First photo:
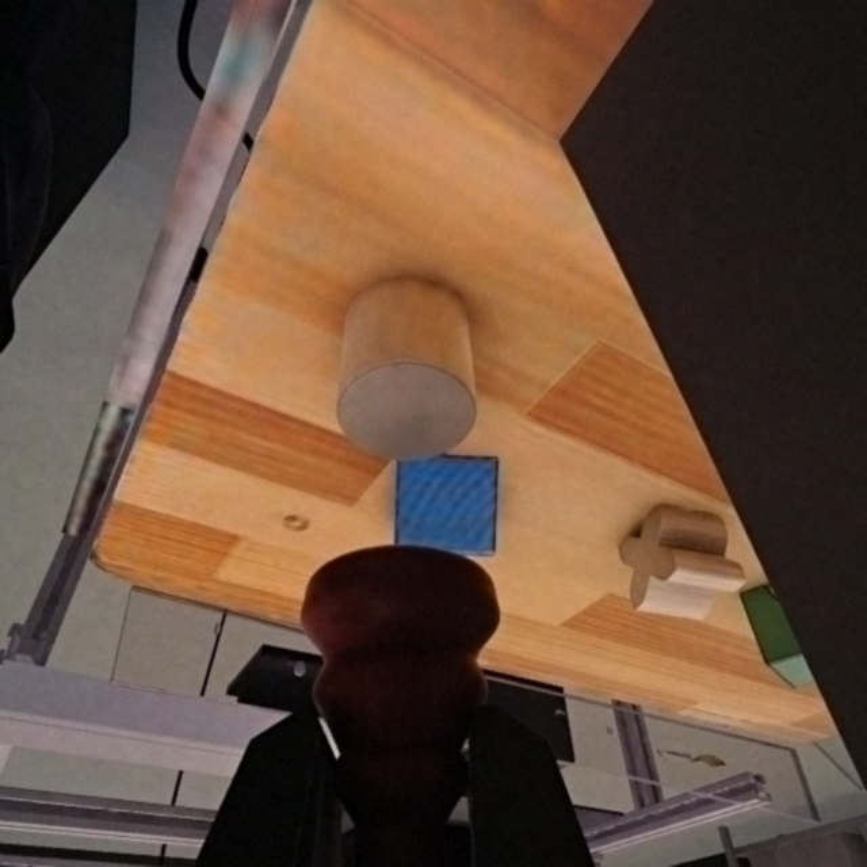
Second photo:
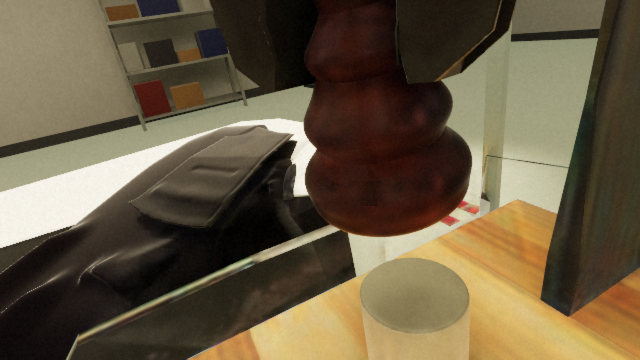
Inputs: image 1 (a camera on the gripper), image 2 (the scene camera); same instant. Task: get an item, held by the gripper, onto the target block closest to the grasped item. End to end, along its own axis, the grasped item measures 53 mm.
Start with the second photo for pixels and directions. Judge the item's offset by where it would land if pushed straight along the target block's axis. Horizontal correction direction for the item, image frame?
right
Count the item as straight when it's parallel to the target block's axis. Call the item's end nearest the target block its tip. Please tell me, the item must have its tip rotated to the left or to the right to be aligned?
To the left.
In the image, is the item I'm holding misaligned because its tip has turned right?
Yes
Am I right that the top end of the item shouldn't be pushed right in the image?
No
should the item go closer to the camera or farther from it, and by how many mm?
farther from the camera, 6.0 mm
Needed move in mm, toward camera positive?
-6.0 mm
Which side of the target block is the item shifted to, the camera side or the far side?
The camera side, 6.0 mm.
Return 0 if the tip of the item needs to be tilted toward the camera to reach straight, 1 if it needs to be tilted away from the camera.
0
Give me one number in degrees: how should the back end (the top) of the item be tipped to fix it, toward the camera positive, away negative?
-8°
